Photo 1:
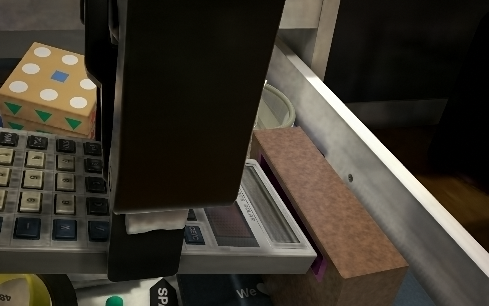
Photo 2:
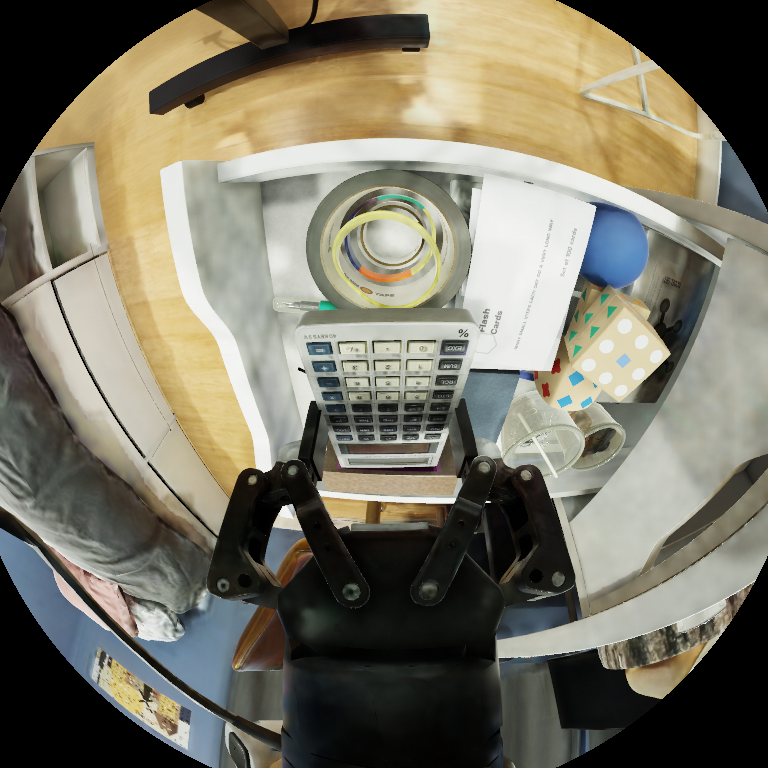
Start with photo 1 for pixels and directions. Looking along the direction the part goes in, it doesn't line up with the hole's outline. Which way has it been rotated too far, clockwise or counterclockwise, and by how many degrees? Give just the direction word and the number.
counterclockwise 3
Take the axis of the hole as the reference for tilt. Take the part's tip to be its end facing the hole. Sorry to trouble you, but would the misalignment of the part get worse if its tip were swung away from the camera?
Yes
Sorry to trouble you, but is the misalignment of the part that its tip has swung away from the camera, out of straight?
Yes
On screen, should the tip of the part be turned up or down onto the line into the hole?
up
